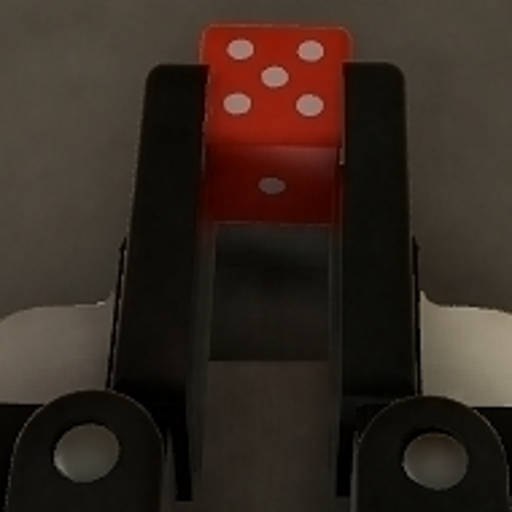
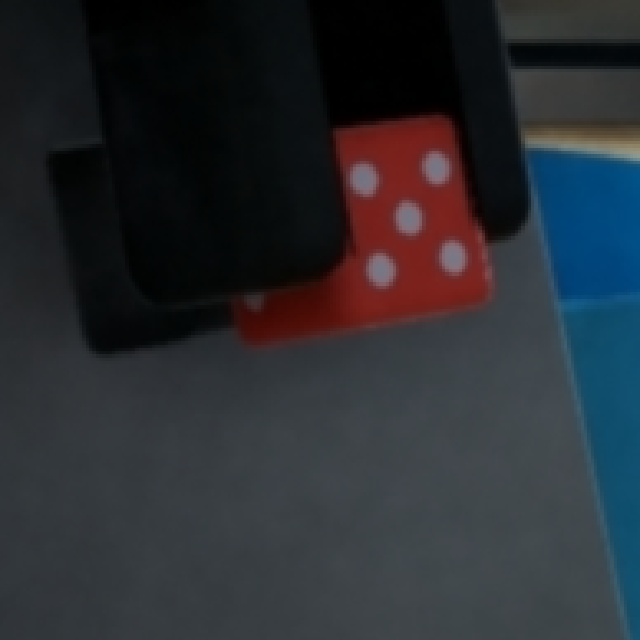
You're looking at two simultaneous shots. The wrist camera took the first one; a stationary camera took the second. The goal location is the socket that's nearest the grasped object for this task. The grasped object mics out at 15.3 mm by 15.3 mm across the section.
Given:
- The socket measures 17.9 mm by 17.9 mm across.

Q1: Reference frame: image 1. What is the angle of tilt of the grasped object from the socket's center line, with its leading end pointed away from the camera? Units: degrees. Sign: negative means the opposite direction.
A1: -1

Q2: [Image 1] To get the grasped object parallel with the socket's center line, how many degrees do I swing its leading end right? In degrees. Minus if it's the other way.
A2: 2

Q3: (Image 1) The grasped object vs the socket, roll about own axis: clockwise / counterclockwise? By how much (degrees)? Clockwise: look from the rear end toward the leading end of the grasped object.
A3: 1° clockwise

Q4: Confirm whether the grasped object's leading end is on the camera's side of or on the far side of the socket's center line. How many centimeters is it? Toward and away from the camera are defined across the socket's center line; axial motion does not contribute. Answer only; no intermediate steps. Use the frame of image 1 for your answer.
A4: 0.3 cm to the far side

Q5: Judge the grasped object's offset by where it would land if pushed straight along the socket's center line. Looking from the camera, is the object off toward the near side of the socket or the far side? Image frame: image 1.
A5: Far side
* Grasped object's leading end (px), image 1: (274, 170)
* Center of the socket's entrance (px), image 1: (276, 290)
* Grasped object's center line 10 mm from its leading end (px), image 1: (274, 110)
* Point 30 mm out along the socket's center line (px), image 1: (268, 129)
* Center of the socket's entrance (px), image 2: (154, 236)
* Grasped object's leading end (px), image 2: (294, 242)
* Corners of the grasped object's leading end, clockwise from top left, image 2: (197, 160), (352, 138), (387, 322), (233, 351)
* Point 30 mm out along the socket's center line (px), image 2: (374, 181)
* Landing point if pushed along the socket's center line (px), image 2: (160, 274)
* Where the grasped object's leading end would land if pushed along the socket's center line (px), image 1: (278, 265)

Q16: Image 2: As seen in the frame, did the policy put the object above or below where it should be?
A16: Below

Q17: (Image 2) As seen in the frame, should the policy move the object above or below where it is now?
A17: Above
